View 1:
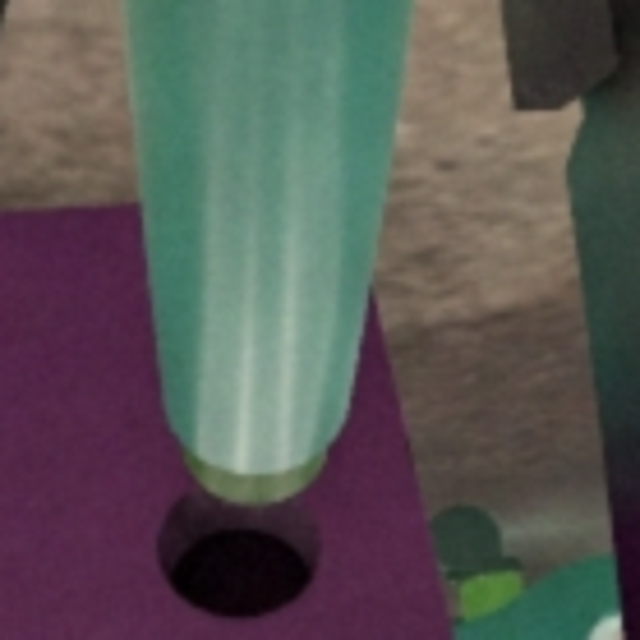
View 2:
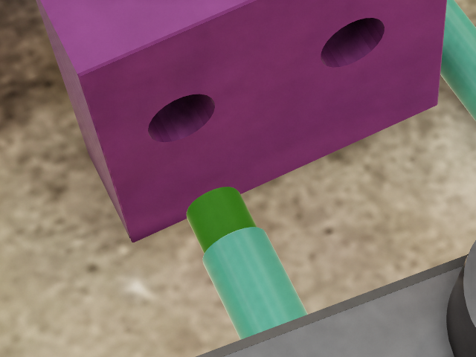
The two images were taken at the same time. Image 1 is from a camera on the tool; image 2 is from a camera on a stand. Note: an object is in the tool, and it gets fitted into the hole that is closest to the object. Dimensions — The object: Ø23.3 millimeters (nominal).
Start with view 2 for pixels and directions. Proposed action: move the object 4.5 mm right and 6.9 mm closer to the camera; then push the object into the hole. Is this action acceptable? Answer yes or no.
Yes. It's already straight, so go ahead.
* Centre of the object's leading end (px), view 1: (254, 444)
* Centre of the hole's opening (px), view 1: (238, 546)
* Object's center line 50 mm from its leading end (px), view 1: (259, 281)
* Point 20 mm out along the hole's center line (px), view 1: (237, 514)
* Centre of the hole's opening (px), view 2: (181, 118)
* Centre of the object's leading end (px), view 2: (212, 203)
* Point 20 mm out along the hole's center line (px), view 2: (205, 162)
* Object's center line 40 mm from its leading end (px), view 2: (261, 301)
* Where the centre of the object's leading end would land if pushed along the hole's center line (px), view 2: (175, 133)
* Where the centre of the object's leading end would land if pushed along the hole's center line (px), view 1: (254, 502)
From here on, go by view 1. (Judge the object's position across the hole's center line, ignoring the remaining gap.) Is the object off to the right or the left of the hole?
It's off to the right.
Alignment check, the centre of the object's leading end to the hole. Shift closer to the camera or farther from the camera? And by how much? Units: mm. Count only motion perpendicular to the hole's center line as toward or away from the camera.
Closer, 7.8 mm
